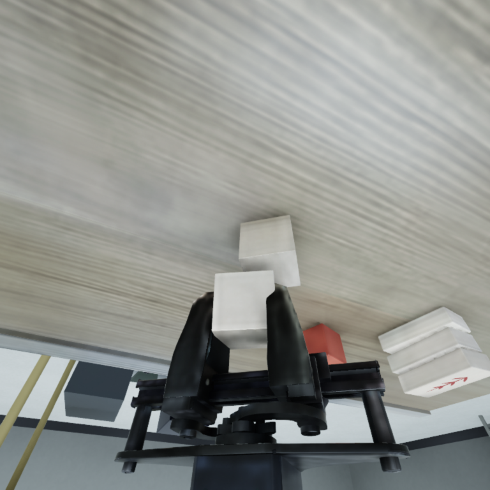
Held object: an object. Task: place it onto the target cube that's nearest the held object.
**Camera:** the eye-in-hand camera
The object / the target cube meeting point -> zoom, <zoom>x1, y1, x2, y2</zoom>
<zoom>150, 230, 330, 410</zoom>
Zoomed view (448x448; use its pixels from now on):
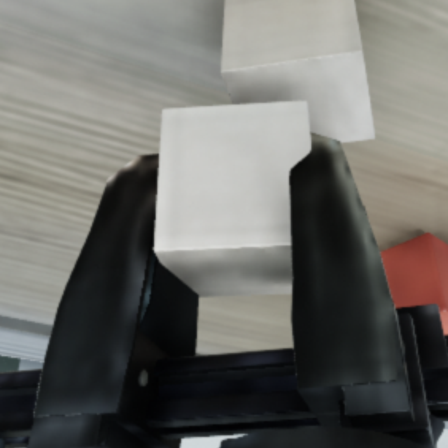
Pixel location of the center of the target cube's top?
[301, 107]
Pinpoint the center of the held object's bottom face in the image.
[239, 138]
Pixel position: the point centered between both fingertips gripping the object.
[244, 169]
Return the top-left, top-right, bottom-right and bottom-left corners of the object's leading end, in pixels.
[161, 107], [307, 99], [307, 164], [183, 171]
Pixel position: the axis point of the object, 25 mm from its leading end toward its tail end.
[242, 255]
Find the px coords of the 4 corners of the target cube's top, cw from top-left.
[219, 72], [363, 51], [376, 139], [250, 155]
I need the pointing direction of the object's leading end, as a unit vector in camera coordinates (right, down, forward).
[-0.02, -0.80, 0.60]
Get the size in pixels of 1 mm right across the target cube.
4.7
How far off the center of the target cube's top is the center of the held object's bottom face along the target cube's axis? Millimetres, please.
5 mm
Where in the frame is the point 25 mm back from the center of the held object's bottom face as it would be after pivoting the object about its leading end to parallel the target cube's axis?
[237, 246]
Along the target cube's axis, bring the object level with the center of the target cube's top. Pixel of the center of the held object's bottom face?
[240, 121]
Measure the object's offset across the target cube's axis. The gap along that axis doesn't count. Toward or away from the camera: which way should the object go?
Toward the camera
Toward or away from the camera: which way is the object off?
Away from the camera
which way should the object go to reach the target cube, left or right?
right
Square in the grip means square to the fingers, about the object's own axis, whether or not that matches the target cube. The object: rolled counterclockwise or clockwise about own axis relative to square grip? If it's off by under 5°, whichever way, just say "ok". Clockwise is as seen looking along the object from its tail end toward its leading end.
clockwise
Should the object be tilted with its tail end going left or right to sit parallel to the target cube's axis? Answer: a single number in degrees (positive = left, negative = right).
2
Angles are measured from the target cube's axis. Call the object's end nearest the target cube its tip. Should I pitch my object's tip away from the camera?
Yes.
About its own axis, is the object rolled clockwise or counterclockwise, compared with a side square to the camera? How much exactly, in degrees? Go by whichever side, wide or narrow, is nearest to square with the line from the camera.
counterclockwise, 4°
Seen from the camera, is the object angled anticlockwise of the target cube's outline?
No
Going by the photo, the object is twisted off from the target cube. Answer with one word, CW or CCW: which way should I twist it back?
CCW
